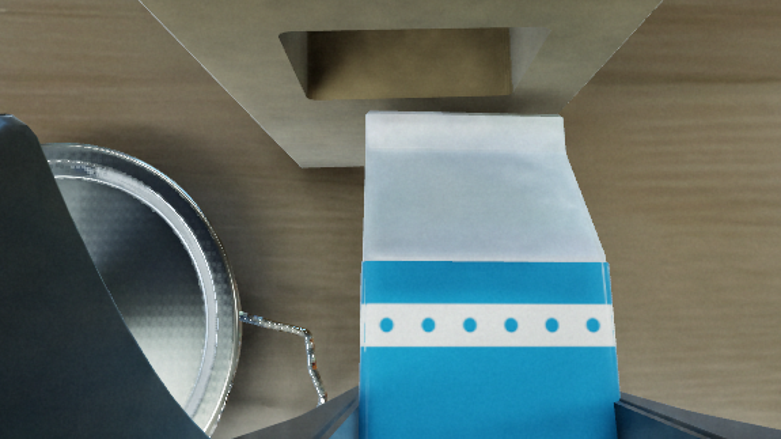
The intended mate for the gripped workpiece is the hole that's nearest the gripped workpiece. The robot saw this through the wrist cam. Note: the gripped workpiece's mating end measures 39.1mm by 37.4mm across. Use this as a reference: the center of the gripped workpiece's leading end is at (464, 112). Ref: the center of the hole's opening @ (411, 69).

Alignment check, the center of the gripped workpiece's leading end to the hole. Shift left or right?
left
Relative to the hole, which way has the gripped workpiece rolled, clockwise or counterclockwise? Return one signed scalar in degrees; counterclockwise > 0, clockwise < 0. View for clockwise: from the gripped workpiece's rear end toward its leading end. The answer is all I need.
-3
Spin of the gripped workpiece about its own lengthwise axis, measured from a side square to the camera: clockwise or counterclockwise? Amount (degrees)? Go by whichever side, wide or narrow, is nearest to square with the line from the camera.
8 degrees clockwise
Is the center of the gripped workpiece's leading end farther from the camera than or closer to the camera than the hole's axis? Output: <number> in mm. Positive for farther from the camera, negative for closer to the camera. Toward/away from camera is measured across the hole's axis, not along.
+17.2
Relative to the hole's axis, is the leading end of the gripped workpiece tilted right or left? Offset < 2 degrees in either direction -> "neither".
neither
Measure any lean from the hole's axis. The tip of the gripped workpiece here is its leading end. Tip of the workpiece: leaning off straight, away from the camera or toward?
Away
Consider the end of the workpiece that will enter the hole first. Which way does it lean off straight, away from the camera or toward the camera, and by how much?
Away from the camera, 5°
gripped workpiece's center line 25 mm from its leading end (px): (468, 242)
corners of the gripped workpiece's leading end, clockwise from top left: (367, 109), (562, 111), (558, 115), (367, 114)
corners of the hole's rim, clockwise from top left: (270, 31), (553, 25), (513, 95), (308, 100)
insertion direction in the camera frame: [-0.03, -0.98, 0.19]
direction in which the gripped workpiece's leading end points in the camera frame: [-0.01, -0.96, 0.26]
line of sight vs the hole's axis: 73 degrees
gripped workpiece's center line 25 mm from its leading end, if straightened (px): (470, 243)
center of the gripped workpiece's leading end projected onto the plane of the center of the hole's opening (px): (463, 93)
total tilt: 5 degrees
